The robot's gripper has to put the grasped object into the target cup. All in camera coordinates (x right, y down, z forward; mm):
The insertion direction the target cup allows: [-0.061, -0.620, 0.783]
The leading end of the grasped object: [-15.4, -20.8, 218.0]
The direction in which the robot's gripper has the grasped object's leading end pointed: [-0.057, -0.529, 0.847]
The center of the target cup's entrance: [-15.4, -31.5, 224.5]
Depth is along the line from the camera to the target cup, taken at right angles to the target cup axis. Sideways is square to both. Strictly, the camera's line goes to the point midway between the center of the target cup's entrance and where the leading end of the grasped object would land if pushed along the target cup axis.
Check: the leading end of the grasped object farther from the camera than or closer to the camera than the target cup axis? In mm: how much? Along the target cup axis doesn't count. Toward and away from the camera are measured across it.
4.4 mm farther

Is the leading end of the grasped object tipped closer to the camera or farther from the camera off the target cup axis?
Farther

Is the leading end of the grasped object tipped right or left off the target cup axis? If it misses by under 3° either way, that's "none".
none

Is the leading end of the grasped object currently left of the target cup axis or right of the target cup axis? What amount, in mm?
0.5 mm left
